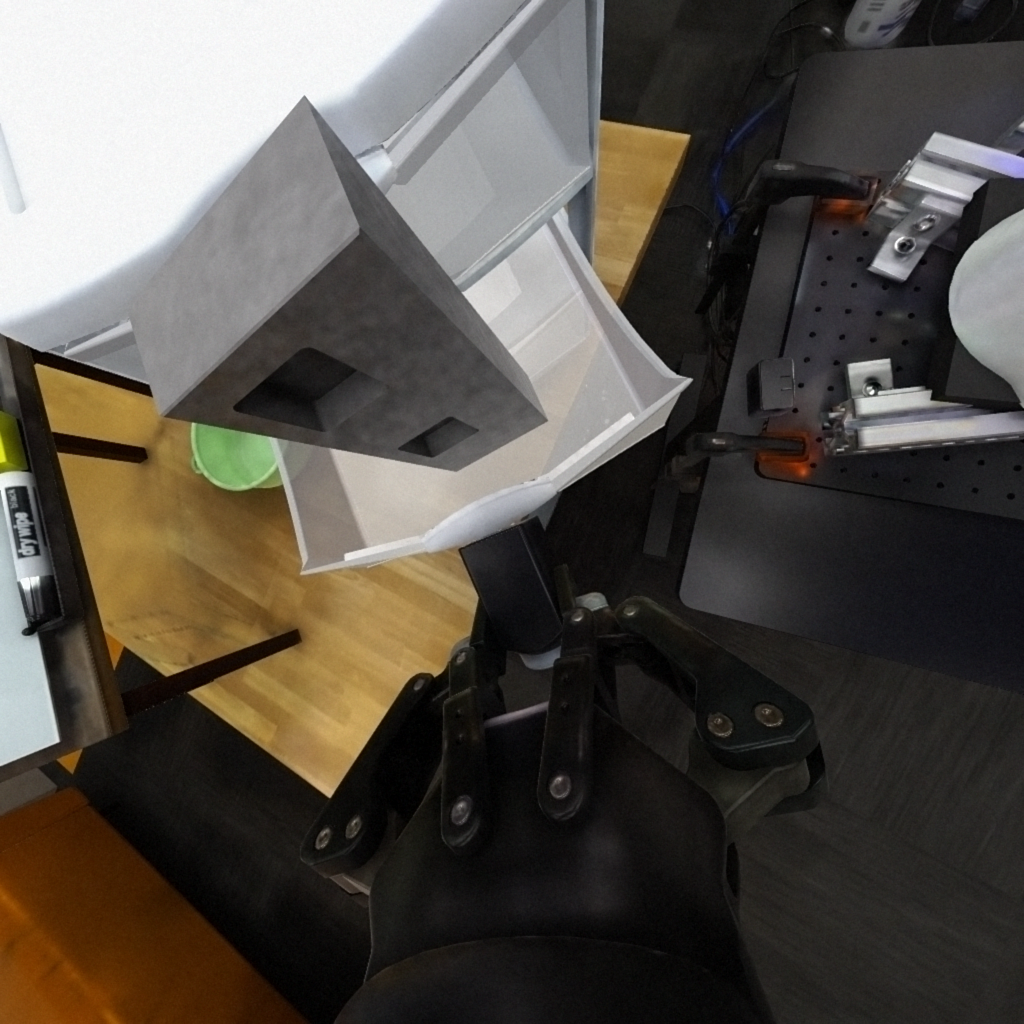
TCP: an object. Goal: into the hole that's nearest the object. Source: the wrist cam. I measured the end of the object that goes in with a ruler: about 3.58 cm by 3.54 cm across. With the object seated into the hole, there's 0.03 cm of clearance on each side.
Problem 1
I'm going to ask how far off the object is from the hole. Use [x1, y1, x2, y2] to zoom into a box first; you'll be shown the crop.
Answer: [240, 250, 750, 760]
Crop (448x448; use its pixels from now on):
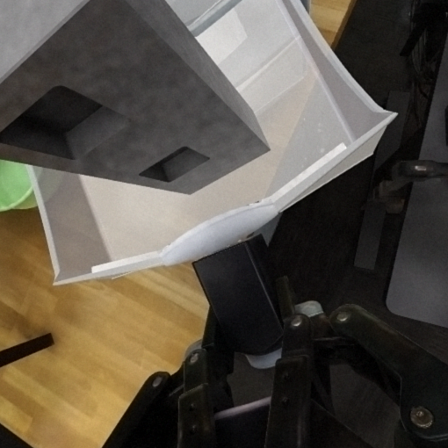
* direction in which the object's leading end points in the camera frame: [-0.38, -0.92, 0.01]
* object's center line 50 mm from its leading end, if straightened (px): (262, 328)
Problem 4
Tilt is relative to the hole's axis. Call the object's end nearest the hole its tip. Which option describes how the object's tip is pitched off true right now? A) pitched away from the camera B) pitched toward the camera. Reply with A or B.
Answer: B
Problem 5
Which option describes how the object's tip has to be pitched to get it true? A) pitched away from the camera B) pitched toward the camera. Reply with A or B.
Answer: A
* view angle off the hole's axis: 68°
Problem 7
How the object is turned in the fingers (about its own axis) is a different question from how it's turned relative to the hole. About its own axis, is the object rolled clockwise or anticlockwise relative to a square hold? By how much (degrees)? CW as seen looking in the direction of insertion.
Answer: anticlockwise, 8°
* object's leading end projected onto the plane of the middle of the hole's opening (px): (188, 152)
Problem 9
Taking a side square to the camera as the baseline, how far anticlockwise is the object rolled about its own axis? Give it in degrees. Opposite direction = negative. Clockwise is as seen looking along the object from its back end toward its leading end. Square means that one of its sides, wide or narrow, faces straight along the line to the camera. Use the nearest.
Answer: 21
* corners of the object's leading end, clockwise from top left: (189, 263), (213, 251), (262, 232), (247, 240)
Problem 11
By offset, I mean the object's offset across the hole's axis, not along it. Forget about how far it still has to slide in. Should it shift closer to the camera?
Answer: No
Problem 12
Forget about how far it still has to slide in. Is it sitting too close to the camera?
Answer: Yes
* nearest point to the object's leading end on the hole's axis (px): (212, 255)
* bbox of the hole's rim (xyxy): [136, 145, 211, 182]
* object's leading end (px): (228, 246)
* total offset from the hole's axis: 16.9 mm
